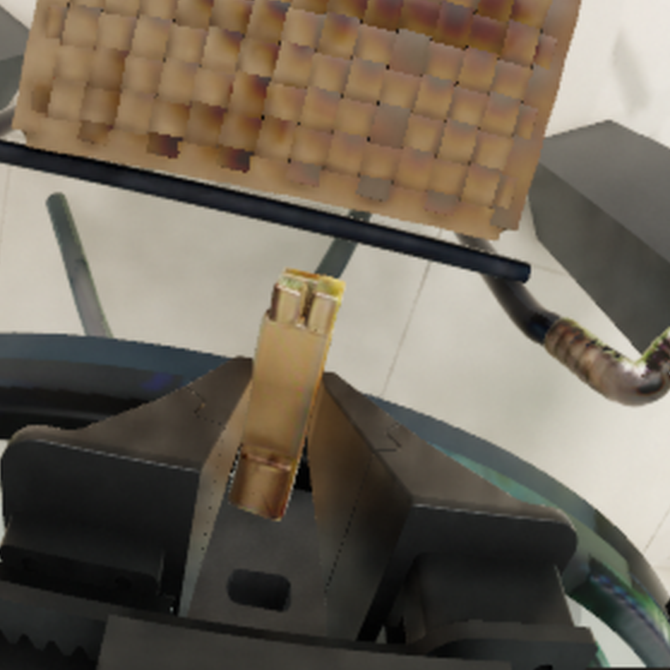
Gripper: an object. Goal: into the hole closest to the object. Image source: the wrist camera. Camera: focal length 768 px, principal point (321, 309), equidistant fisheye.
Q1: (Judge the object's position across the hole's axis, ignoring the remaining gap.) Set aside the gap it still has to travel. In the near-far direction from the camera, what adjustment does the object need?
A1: Move it farther from the camera.
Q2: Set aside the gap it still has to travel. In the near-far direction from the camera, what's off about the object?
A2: It's too near the camera.
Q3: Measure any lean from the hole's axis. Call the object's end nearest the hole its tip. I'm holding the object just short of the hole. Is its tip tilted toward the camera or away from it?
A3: Away from the camera.
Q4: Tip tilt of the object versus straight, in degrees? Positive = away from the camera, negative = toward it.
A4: +5°
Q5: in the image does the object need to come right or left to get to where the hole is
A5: right
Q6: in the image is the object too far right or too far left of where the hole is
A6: too far left
